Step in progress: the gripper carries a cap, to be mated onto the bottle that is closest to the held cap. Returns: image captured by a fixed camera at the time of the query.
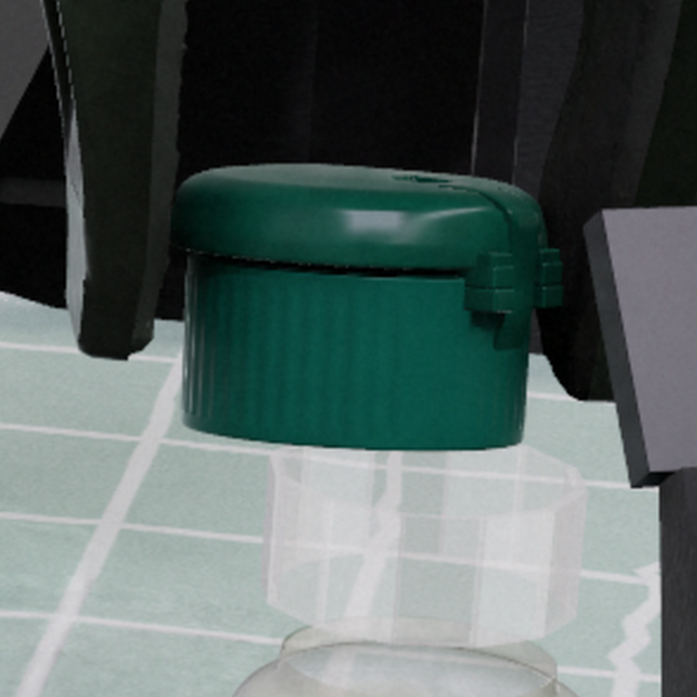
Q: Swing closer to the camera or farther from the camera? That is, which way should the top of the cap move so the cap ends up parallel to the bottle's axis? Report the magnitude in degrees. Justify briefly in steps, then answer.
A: If it were straight, the cap would be seen about 74° from end-on
It's seen about 84° from end-on
Its top leans 84 - 74 = 10° farther from the camera, so its leading end points closer to the camera
Final answer: 10° closer

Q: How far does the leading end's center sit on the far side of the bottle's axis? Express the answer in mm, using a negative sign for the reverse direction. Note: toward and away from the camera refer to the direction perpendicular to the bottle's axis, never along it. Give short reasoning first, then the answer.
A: Leading end at [351, 433], bottle at [427, 472]
Gap along the axis ≈ 4.4 mm
Pushed straight on, it lands at [348, 477]
Its miss has a component of 10.7 px closer to the camera
Scale that way ≈ 2.87 px/mm
Offset = 10.7 / 2.87 = 3.7 mm
Final answer: -3.7

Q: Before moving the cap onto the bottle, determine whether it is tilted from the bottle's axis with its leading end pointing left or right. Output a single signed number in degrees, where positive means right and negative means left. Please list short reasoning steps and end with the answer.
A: Leading end at [351, 433]
20 mm back along its center line: [361, 227]
If it were straight, that would be at [366, 233]
The difference has a component of 5.4 px left
At about 10.4 px/mm, that's 5.4 / 10.4 = 0.5 mm
Its top leans asin(0.5 / 20) = 1° that way, so its leading end points right
Final answer: 1
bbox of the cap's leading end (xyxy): [180, 415, 522, 453]
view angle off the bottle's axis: 74°
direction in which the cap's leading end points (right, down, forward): [-0.05, 0.99, 0.11]
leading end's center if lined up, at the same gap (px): [430, 429]
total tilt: 10°
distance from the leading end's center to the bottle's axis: 8.5 mm
